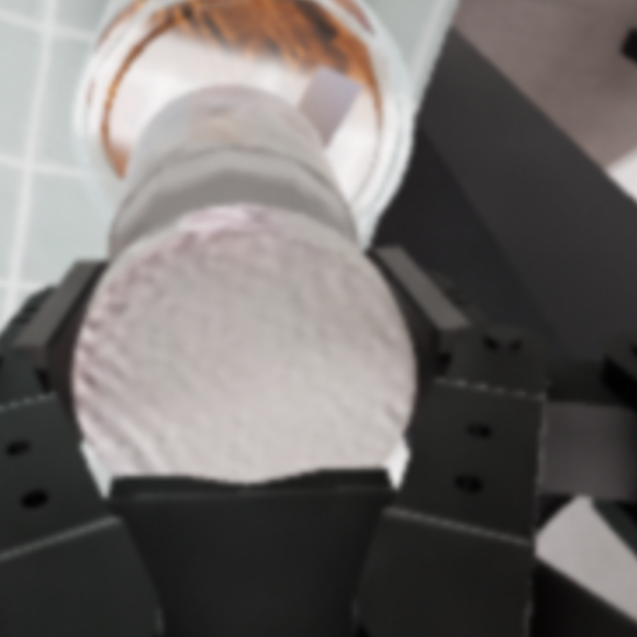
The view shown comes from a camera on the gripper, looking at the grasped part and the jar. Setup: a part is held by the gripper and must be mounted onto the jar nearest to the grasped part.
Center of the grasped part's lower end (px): (241, 353)
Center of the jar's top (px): (235, 284)
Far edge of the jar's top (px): (242, 385)
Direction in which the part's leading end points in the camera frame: [0.00, -0.29, 0.96]
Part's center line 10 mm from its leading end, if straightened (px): (244, 394)
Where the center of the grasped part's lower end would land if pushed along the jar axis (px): (237, 298)
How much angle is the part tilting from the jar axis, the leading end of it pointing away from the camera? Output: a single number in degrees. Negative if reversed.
8
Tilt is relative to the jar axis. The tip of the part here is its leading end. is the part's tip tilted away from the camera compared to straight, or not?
yes
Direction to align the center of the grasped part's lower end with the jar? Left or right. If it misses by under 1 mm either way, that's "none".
none
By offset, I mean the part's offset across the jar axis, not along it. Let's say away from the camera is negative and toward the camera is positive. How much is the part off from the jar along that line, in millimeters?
-3 mm
